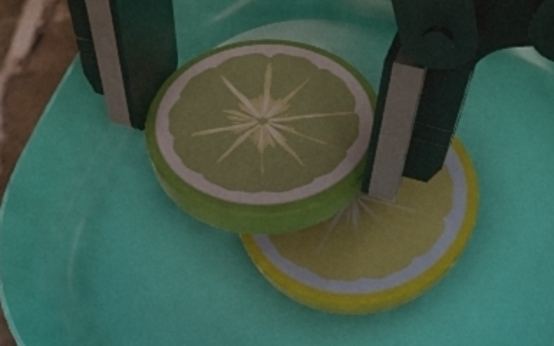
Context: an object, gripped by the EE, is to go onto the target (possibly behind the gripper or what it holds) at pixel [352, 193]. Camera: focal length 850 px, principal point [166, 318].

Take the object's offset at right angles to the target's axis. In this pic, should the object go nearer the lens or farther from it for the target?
Nearer
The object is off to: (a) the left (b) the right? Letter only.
a
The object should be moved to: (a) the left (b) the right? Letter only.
b
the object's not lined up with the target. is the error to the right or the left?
to the left
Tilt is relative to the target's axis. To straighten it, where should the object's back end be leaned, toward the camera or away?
It should be leaned toward the camera.
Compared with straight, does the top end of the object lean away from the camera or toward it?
away
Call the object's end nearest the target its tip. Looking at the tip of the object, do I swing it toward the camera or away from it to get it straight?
Away
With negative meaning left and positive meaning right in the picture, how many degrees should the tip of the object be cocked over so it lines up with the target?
6°
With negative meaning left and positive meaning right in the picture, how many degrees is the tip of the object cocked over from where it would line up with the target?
-6°
